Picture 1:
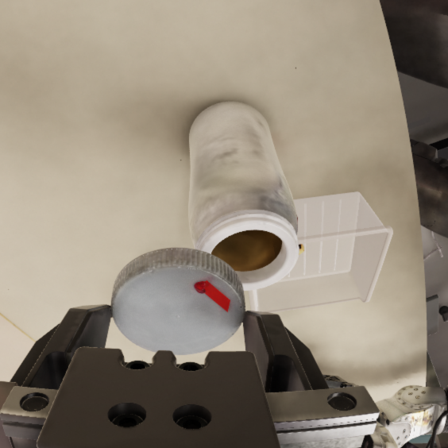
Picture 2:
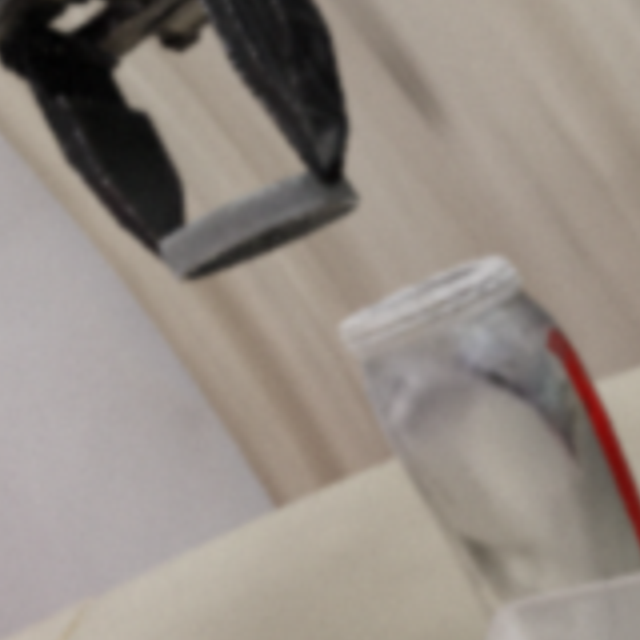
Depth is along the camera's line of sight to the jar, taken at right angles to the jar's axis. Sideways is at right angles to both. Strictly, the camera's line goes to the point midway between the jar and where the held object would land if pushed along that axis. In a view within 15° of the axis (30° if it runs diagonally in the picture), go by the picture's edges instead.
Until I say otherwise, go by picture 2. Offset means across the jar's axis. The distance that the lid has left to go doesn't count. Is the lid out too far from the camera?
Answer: Yes
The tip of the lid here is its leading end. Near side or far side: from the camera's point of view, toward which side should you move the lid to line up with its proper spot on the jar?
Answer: Near side
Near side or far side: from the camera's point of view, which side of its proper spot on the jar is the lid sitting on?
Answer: Far side
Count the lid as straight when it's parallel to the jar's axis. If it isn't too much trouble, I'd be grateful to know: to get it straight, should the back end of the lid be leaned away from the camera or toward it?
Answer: Toward
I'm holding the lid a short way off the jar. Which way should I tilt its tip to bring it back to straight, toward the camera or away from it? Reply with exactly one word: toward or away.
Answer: away
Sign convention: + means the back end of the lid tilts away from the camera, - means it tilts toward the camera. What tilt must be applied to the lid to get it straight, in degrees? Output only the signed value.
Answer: -5.4
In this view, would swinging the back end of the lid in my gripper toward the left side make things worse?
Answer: No
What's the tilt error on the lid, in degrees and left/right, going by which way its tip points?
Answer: 3.3° left
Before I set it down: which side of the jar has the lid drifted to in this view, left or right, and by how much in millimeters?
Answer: Left, 24.5 millimeters
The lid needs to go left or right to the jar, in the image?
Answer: Right
